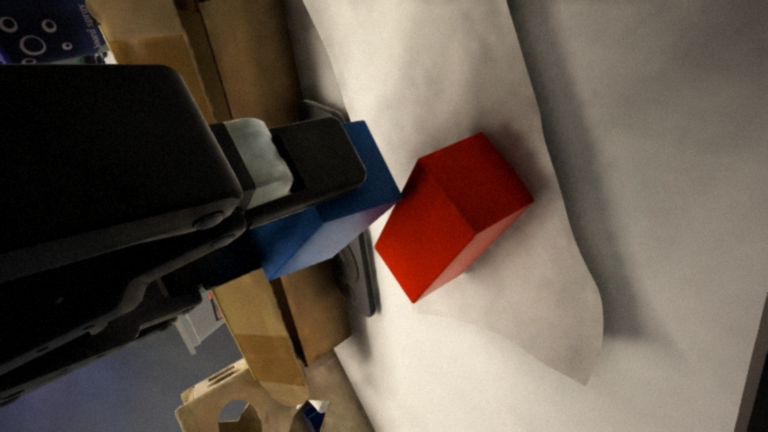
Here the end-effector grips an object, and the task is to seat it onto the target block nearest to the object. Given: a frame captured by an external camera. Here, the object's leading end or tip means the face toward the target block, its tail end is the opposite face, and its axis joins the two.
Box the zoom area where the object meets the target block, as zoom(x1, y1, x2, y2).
zoom(230, 10, 580, 360)
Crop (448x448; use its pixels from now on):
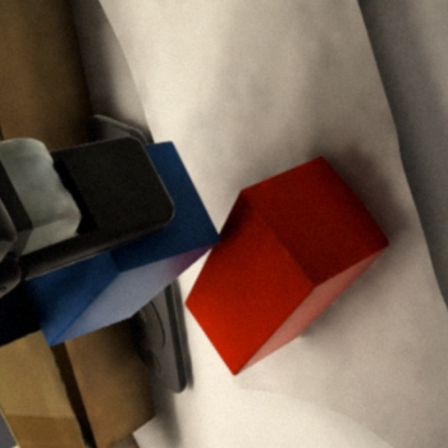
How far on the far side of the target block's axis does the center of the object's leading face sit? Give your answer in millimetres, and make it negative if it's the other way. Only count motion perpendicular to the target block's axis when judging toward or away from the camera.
+17.1
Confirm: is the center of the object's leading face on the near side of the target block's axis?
No
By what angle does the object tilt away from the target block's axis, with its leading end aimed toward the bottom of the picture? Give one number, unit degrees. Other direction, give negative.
+6
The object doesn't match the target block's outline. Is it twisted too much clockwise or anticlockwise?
clockwise
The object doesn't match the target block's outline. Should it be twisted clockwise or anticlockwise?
anticlockwise
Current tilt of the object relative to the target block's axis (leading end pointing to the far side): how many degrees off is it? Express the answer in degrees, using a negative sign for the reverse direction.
+8
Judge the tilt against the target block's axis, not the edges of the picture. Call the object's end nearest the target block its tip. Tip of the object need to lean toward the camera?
Yes
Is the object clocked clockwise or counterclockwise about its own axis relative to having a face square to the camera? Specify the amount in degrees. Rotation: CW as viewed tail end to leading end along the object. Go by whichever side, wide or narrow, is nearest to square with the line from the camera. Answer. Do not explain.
17° counterclockwise
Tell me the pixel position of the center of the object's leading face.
[149, 239]
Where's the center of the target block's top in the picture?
[236, 296]
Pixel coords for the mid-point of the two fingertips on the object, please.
[114, 231]
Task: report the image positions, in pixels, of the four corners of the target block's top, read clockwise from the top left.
[239, 187], [317, 287], [233, 378], [182, 303]
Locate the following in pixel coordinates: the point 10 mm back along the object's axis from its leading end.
[119, 248]
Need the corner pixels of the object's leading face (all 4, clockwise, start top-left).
[173, 138], [223, 239], [131, 317], [96, 240]
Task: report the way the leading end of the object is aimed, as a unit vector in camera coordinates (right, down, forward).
[0.77, -0.26, 0.58]
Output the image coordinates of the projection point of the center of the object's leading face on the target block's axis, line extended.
[213, 309]
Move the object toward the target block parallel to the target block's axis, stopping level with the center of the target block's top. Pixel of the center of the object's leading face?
[171, 230]
